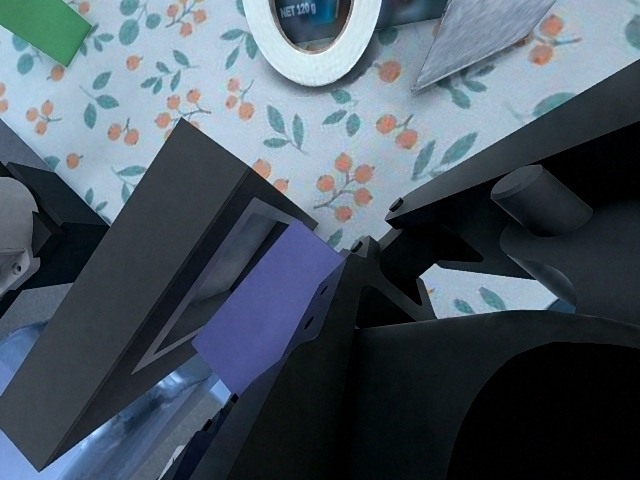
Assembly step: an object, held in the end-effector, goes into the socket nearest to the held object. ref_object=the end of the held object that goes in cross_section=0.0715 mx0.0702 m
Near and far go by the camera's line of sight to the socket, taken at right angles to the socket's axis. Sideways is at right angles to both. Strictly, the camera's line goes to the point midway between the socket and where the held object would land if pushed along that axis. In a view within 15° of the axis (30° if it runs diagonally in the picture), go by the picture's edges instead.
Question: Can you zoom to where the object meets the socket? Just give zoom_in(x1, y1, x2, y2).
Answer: zoom_in(30, 80, 370, 420)
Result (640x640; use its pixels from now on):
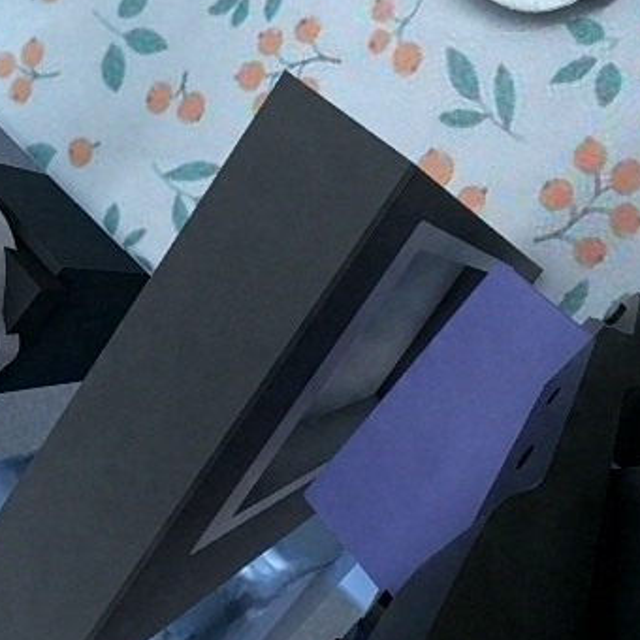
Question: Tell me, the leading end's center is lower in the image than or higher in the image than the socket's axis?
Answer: higher
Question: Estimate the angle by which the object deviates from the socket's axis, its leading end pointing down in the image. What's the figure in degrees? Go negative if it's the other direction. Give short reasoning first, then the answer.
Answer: Leading end at x=459, y=369
20 mm back along its center line: x=503, y=411
If it were straight, that would be at x=507, y=407
The difference has a component of 5.7 px down in the image
At about 3.28 px/mm, that's 5.7 / 3.28 = 1.7 mm
Its back end leans asin(1.7 / 20) = 5° that way, so its leading end points up in the image
Answer: -5
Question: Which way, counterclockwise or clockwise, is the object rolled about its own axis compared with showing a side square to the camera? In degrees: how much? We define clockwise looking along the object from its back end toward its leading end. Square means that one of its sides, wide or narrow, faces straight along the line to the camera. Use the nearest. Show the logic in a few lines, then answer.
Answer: Across its leading end, its midline runs from x=388, y=453 to x=529, y=286
Square to the camera, that would run from x=371, y=459 to x=532, y=295
So it's rolled about 17° counterclockwise
Answer: 17° counterclockwise
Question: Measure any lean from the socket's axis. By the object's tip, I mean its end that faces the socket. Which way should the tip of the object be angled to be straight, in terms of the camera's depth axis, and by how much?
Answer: Toward the camera, 5°
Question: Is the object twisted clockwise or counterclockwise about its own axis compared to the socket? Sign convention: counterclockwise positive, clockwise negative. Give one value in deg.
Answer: -5
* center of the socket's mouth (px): x=408, y=362
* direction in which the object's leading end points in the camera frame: [-0.75, -0.63, 0.21]
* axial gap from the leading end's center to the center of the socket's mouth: 14.7 mm
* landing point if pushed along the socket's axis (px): x=425, y=342
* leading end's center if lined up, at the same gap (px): x=442, y=390
